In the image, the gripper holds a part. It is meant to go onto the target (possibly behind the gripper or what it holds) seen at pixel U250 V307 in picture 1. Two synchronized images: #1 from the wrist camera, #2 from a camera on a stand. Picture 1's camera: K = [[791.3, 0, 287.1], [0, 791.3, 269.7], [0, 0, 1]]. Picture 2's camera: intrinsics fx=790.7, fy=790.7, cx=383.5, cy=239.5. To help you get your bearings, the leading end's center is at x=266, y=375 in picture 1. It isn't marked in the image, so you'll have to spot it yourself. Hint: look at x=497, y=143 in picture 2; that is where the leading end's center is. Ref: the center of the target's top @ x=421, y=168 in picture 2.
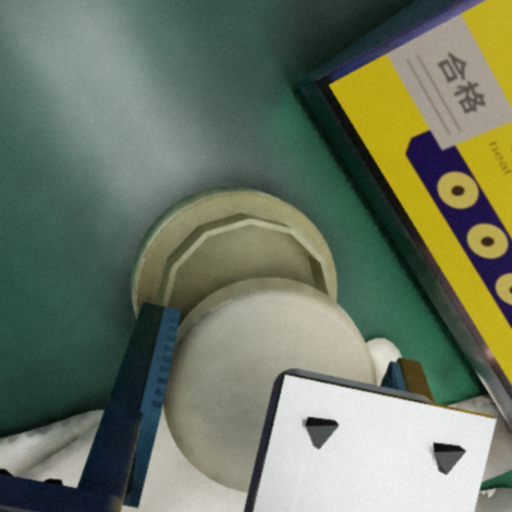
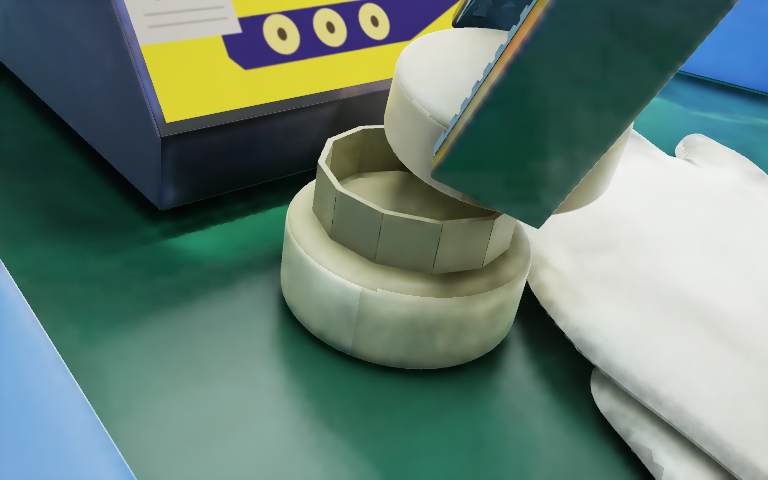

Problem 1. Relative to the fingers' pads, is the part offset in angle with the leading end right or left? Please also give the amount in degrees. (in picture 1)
0°
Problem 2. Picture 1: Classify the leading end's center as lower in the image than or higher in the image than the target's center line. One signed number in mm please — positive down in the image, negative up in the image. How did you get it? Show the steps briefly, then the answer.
Leading end at x=266, y=375, target at x=250, y=307
Gap along the axis ≈ 6.1 mm
Pushed straight on, it lands at x=261, y=368
Its miss has a component of 62.4 px down in the image
Scale that way ≈ 3.68 px/mm
Offset = 62.4 / 3.68 = 17.0 mm
Answer: 17.0
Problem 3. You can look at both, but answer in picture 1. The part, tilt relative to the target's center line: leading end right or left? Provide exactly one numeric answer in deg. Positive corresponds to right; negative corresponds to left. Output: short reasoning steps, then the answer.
Leading end at x=266, y=375
10 mm back along its center line: x=270, y=388
If it were straight, that would be at x=275, y=388
The difference has a component of 5.7 px left
At about 3.98 px/mm, that's 5.7 / 3.98 = 1.4 mm
Its back end leans asin(1.4 / 10) = 8° that way, so its leading end points right
Answer: 8
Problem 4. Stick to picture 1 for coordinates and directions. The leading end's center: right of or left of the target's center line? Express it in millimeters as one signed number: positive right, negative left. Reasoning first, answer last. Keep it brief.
Leading end at x=266, y=375, target at x=250, y=307
Gap along the axis ≈ 6.1 mm
Pushed straight on, it lands at x=261, y=368
Its miss has a component of 10.7 px right
Scale that way ≈ 3.73 px/mm
Offset = 10.7 / 3.73 = 2.9 mm
Answer: 2.9
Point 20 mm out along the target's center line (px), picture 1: x=267, y=326
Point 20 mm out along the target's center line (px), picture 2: x=438, y=84
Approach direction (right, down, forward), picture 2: [-0.15, 0.83, 0.53]
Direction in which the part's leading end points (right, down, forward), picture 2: [-0.17, 0.74, 0.65]
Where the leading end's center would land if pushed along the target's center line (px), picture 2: x=491, y=167
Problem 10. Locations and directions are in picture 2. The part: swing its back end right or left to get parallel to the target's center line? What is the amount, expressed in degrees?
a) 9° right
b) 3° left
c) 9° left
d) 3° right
b
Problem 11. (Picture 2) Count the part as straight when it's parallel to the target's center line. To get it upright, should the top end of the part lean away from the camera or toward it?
away
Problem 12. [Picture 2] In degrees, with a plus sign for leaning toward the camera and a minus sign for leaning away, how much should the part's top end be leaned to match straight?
-8°
